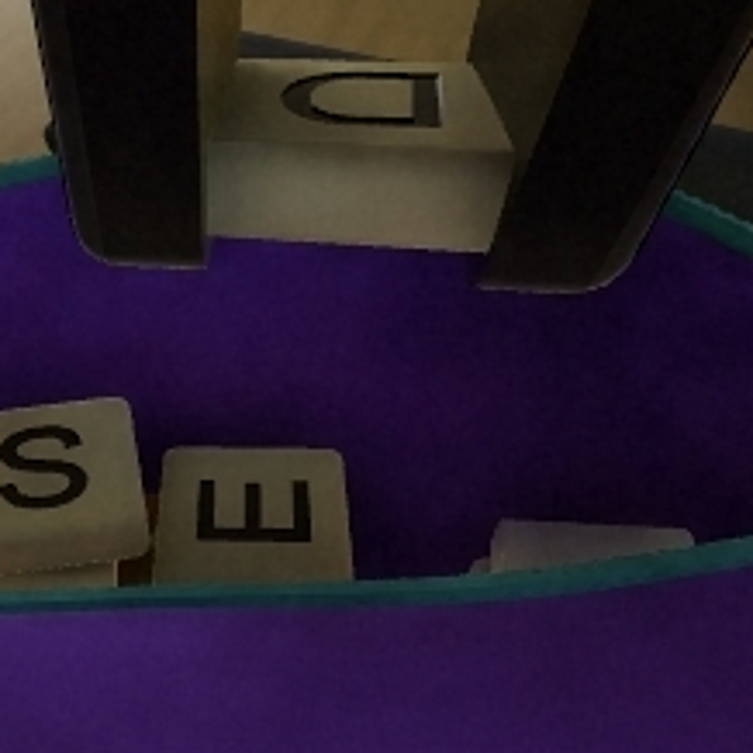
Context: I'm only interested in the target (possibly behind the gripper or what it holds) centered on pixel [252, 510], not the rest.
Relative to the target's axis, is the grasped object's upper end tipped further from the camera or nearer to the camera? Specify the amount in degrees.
further, 9°
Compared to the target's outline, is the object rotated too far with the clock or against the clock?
with
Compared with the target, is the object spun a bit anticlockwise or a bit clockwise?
clockwise
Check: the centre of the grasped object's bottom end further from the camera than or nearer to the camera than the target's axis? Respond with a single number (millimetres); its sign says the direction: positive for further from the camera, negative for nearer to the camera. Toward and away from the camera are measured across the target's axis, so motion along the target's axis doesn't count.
-3.3
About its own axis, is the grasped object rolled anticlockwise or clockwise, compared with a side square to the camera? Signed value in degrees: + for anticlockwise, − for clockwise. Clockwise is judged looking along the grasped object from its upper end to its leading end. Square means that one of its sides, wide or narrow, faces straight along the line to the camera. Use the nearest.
-1
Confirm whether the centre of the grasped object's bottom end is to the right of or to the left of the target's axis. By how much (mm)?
right, 4.4 mm
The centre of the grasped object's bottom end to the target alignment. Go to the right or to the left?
left
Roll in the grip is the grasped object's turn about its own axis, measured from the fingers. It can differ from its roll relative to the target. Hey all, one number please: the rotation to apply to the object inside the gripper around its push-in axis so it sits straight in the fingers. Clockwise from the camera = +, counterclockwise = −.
-4°
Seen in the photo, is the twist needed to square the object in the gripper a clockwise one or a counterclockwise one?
It's a counterclockwise twist.
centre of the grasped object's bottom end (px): [345, 185]
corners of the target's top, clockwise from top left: [163, 442], [344, 444], [358, 590], [150, 585]
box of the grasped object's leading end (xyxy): [162, 133, 522, 259]
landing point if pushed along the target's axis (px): [296, 540]
